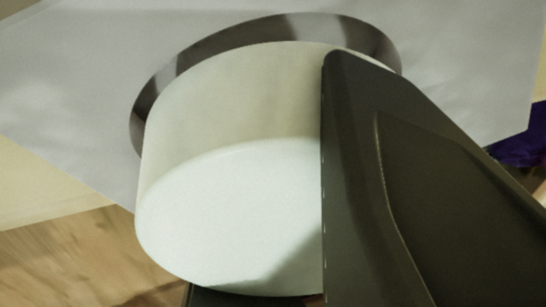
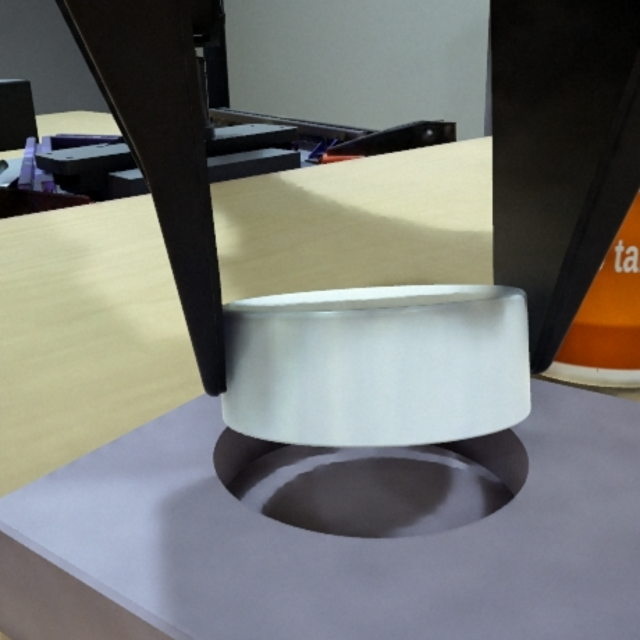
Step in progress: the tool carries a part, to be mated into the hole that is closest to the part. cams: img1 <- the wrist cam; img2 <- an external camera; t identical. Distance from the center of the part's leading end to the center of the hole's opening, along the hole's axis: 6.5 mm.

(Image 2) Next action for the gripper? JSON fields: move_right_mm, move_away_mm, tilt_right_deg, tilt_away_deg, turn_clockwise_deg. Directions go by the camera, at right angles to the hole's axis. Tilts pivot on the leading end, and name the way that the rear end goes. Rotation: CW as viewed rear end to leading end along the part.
{"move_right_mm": -0.9, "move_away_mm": 0.2, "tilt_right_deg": 2, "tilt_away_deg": -14, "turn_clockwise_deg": 0}

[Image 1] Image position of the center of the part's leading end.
(284, 144)

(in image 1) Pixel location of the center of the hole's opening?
(270, 115)

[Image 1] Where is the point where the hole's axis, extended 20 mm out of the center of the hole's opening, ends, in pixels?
(303, 220)

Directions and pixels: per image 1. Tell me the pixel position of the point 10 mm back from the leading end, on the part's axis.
(287, 196)

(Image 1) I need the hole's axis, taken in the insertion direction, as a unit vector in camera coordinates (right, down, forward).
[-0.25, -0.83, 0.49]

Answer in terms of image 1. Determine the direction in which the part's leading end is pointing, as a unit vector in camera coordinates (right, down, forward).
[-0.04, -0.79, 0.61]

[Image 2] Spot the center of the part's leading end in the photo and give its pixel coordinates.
(370, 410)

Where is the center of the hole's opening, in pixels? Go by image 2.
(365, 447)

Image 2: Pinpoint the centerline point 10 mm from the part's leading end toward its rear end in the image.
(367, 343)

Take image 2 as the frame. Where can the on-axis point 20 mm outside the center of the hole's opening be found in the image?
(364, 324)

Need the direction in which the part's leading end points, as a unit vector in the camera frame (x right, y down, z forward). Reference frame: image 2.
[0.07, 0.99, 0.12]

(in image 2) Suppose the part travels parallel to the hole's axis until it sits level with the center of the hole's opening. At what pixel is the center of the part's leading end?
(370, 448)

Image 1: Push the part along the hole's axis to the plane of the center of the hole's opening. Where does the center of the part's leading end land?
(273, 112)
